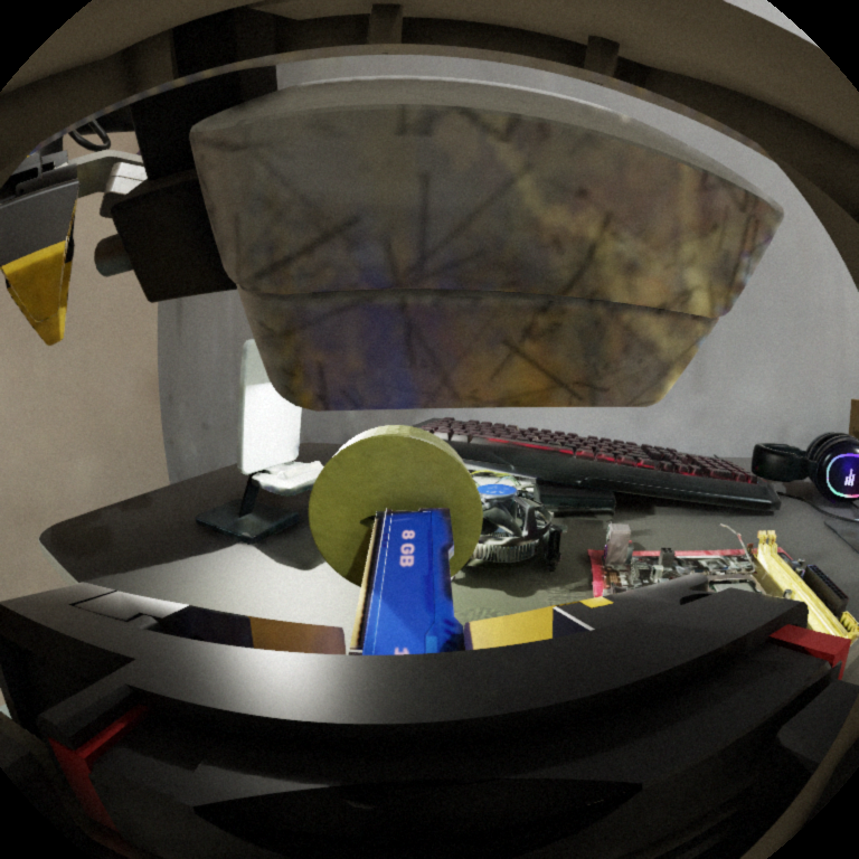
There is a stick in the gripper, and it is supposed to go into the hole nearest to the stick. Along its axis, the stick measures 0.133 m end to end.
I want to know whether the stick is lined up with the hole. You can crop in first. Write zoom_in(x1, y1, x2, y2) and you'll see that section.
zoom_in(310, 450, 570, 710)
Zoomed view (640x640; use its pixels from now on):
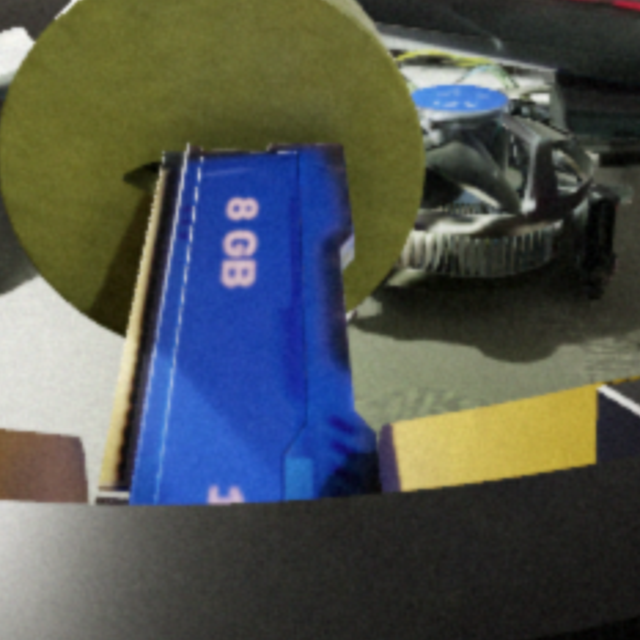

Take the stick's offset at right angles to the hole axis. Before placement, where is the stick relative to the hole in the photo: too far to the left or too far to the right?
It's too far to the right.

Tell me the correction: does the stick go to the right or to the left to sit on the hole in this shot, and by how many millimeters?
To the left, 8.0 millimeters
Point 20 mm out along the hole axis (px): (203, 221)
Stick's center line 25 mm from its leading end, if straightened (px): (252, 210)

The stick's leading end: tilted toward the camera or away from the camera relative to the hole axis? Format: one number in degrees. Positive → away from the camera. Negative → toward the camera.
-10

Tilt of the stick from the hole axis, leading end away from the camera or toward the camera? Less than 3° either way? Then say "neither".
Toward
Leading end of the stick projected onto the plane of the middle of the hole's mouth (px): (252, 143)
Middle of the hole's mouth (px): (208, 177)
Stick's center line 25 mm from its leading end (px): (248, 234)

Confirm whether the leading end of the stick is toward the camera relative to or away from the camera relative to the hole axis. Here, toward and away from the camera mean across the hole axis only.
Toward

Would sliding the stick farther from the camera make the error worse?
No
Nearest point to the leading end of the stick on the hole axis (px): (206, 189)
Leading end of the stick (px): (252, 154)
